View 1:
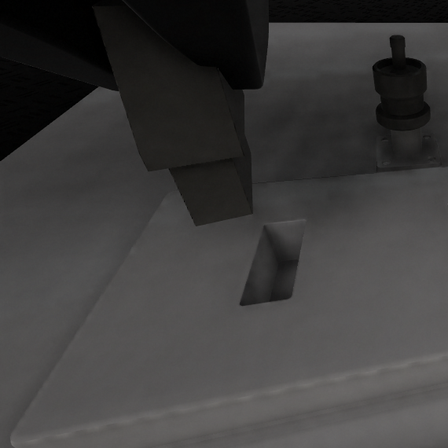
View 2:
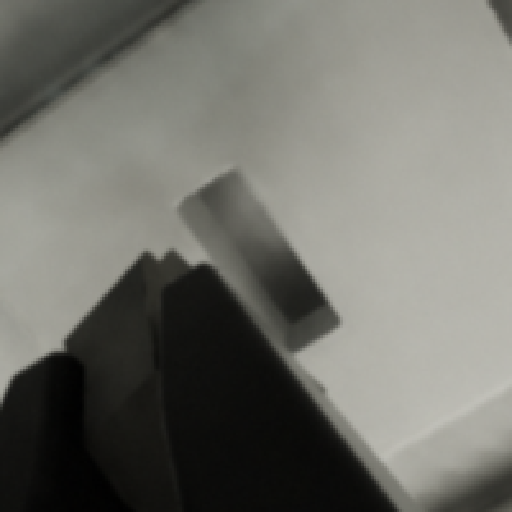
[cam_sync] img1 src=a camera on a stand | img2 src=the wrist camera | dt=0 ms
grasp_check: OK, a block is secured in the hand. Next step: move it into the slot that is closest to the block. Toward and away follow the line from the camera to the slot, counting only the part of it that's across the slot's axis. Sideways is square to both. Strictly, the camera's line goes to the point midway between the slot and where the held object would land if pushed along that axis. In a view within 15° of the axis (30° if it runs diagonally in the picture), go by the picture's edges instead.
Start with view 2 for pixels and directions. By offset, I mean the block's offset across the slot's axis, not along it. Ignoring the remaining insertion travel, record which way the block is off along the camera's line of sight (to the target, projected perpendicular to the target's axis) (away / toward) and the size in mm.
Away, 2.6 mm
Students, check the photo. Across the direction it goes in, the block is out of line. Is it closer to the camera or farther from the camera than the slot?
Farther
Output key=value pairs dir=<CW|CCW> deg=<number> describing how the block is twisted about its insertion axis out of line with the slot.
dir=CCW deg=13.2
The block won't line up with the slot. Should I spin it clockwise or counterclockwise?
Spin it 13.2° clockwise.
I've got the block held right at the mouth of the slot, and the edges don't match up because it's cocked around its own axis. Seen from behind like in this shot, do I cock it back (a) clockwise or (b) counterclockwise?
a
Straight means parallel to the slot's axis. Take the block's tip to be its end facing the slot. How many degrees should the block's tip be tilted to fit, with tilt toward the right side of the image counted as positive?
-2.3°
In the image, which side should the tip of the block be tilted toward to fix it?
Left
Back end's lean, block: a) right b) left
b
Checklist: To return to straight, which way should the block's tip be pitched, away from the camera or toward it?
The tip should be pitched 1.7° toward the camera.
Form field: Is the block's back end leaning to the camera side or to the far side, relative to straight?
The back end leans 1.7° to the camera side.
